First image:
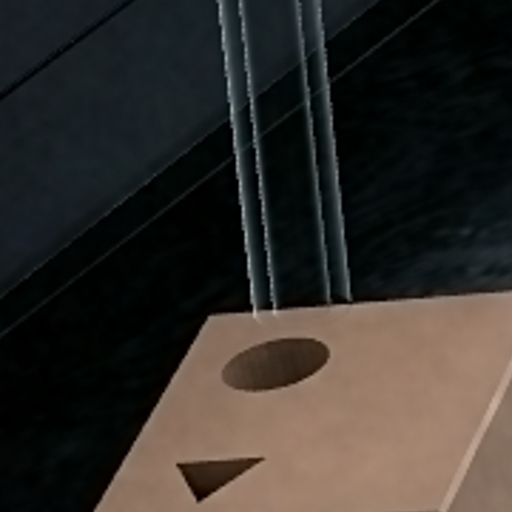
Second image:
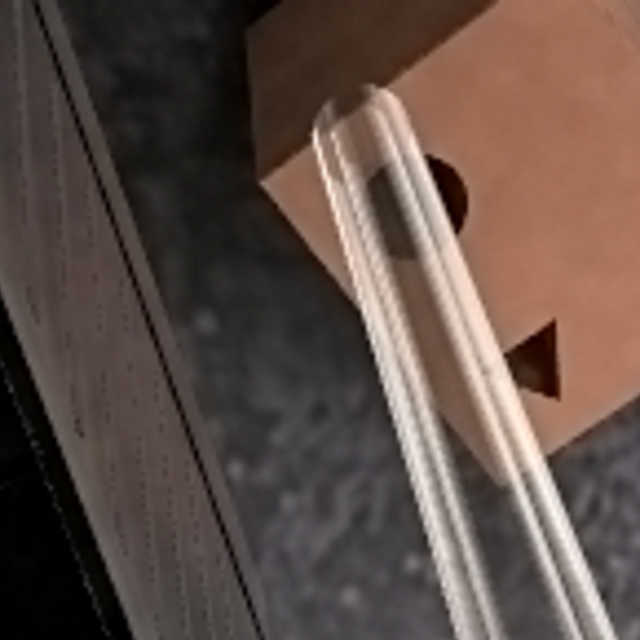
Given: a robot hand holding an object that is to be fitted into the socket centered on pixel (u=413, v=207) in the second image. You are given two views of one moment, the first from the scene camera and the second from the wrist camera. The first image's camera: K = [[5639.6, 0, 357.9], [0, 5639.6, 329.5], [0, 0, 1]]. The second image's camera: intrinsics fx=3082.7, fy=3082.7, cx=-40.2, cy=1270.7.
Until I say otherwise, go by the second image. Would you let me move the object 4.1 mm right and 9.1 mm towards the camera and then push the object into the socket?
No. That move goes the wrong way. Tilt the object's tail end 3° left and 7° away from the camera, pivoting on its leading end. Move the object 4.1 mm right and 9.1 mm away from the camera. Then guide it straight in.
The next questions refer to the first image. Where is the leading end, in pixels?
(302,310)
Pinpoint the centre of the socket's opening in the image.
(275,364)
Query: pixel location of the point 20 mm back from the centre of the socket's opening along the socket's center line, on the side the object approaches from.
(230,189)
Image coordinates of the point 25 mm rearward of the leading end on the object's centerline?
(278,84)
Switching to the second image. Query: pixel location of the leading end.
(361,136)
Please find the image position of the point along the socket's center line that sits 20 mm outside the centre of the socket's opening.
(427,292)
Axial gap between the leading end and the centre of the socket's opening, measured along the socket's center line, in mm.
0.8 mm
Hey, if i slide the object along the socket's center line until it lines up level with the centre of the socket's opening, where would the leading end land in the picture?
(361,132)
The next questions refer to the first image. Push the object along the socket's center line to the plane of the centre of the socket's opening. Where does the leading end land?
(304,317)
